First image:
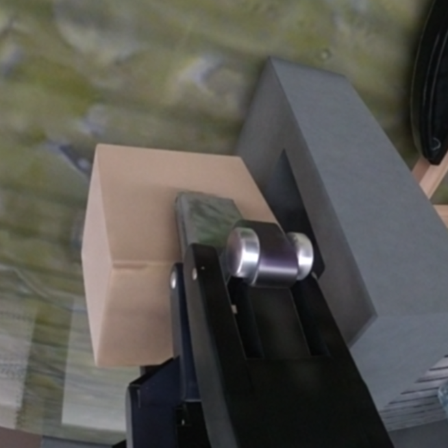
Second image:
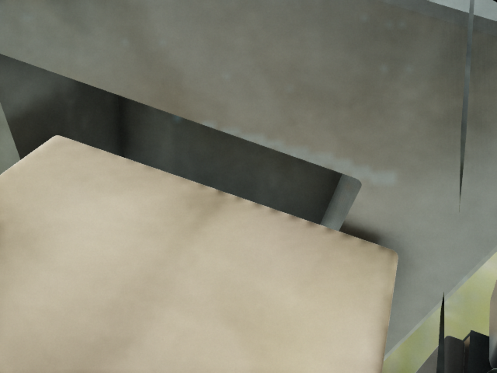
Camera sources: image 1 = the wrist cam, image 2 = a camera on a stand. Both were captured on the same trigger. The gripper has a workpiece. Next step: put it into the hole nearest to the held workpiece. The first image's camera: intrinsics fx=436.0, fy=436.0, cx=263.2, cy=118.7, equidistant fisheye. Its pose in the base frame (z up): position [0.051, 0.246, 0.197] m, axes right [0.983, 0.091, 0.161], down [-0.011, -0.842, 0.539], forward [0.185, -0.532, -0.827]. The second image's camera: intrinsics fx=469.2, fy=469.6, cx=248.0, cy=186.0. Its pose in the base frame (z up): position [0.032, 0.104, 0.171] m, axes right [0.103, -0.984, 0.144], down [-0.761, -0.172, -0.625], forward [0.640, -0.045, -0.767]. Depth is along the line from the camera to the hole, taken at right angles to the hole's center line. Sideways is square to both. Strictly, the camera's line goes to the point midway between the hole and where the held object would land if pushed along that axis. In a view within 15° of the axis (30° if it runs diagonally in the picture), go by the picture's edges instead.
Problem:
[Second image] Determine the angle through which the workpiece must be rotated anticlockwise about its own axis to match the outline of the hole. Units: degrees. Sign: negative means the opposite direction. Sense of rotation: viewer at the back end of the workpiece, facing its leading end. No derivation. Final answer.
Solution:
-3.8
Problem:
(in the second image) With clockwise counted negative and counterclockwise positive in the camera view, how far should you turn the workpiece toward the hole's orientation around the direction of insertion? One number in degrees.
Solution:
-3.8°
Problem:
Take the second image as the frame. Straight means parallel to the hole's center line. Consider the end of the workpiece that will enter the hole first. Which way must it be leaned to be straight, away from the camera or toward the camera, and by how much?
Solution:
Toward the camera, 10.5°
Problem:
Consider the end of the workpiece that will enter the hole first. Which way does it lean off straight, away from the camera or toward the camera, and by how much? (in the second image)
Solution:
Away from the camera, 10.5°
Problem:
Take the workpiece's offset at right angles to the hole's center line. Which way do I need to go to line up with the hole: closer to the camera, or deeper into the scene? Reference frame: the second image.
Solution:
Closer to the camera.
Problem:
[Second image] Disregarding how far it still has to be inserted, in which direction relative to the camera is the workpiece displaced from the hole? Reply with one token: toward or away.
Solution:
away
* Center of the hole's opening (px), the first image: (272, 257)
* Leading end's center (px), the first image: (242, 257)
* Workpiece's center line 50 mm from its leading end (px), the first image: (121, 257)
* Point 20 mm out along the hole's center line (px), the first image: (221, 252)
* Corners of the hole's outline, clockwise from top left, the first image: (284, 147), (325, 268), (259, 365), (239, 250)
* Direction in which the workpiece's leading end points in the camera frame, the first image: [0.87, 0.11, 0.48]
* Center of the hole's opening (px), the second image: (163, 226)
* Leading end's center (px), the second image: (201, 300)
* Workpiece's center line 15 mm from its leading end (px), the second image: (166, 362)
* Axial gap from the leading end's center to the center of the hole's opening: 7.2 mm
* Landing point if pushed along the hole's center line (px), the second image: (215, 271)
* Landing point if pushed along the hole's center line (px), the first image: (258, 258)
